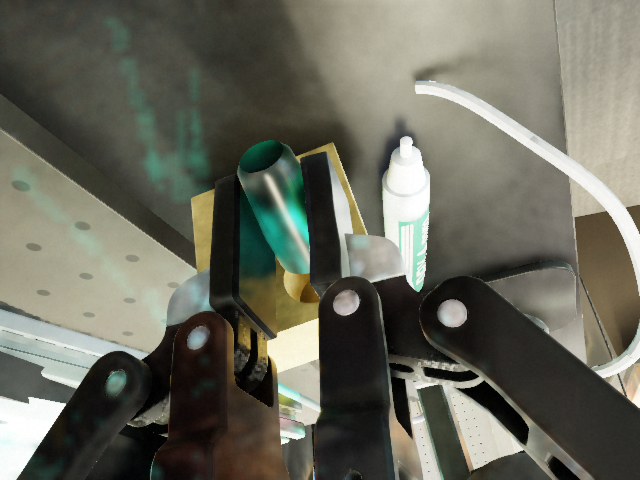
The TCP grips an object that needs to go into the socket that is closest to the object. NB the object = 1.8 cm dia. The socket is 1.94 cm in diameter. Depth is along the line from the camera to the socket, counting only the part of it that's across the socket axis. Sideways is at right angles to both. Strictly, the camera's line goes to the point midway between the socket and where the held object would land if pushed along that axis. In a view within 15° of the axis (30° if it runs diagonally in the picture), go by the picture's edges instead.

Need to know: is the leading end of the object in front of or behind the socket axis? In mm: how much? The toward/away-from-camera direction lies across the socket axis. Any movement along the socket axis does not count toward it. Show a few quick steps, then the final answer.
Leading end at (308, 248), socket at (314, 273)
Gap along the axis ≈ 10.0 mm
Pushed straight in, it lands at (318, 266)
Its miss has a component of 4.4 px away from the viewer
Scale that way ≈ 2.77 px/mm
Offset = 4.4 / 2.77 = 1.6 mm
So: Behind, 1.6 mm
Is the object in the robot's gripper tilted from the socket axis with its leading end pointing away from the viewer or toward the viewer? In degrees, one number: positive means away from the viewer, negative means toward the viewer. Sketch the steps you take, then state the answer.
If it were straight, the object would be seen about 38° from end-on
It's seen about 45° from end-on
Its back end leans 45 - 38 = 7° away from the viewer, so its leading end points toward the viewer
So: -7
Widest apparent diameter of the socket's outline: 66 px
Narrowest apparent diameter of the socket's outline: 54 px
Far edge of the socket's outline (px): (301, 250)
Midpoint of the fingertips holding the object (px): (285, 189)
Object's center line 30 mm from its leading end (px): (264, 169)
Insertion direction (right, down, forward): [0.29, 0.54, 0.79]
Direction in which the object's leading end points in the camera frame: [0.33, 0.63, 0.70]
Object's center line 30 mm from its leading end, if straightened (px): (268, 179)
